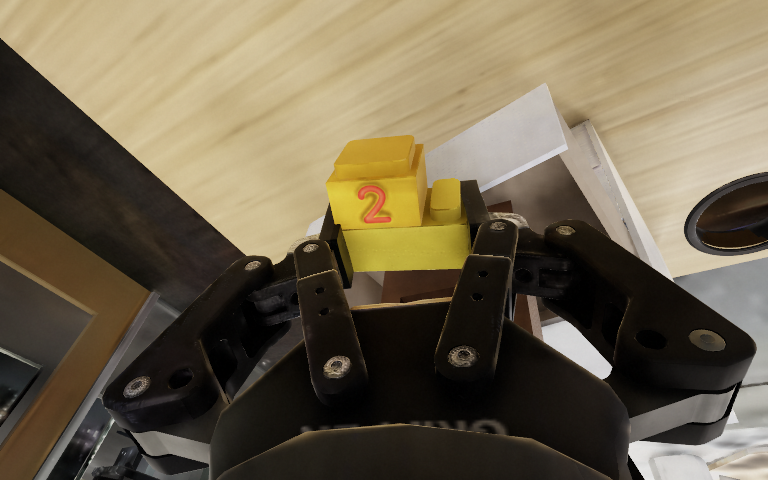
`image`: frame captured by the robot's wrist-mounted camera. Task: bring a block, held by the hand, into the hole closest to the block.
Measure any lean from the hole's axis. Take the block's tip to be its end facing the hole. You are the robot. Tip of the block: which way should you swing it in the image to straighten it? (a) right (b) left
a
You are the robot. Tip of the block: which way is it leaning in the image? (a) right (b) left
b
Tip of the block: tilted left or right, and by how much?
Left by 18°
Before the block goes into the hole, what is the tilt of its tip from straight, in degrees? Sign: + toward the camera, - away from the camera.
+6°
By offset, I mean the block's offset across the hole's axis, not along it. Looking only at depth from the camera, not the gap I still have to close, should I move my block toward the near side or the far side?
Toward the near side.
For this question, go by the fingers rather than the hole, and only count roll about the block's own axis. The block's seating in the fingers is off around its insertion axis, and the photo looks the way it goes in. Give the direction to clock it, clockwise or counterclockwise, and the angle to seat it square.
counterclockwise, 7°
